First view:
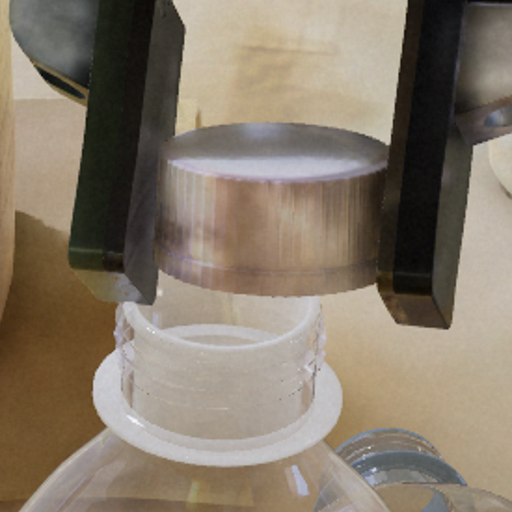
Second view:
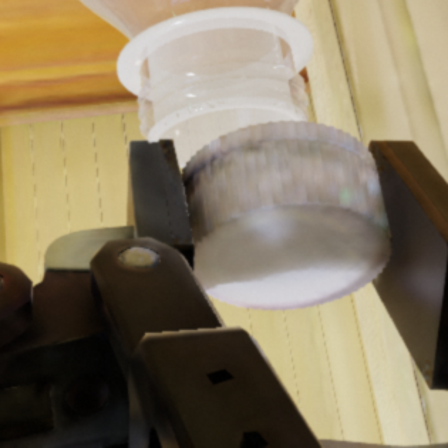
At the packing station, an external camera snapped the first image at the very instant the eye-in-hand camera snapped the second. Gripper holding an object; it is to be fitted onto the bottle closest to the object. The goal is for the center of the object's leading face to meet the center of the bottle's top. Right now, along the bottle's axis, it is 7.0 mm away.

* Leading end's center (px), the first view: [274, 262]
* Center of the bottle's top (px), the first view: [222, 299]
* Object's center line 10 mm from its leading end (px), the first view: [276, 185]
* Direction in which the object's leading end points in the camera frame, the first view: [-0.02, 0.95, 0.30]
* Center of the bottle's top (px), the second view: [227, 139]
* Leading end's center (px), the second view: [275, 179]
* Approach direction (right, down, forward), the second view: [-0.08, -0.87, 0.49]
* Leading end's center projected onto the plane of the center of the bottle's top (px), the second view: [268, 138]
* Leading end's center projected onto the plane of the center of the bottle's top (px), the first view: [272, 310]

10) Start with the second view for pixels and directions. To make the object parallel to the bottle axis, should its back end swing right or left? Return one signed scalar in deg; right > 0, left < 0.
0.8

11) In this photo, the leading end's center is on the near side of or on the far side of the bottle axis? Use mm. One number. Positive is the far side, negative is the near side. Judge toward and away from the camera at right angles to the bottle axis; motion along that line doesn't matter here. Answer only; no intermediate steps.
2

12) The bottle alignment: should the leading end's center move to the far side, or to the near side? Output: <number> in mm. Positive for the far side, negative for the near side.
-2

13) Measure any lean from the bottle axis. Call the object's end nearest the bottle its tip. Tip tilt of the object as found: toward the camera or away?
As found, the tip is tilted 14.7° away from the camera.

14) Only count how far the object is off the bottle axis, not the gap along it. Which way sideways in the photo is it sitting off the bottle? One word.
right
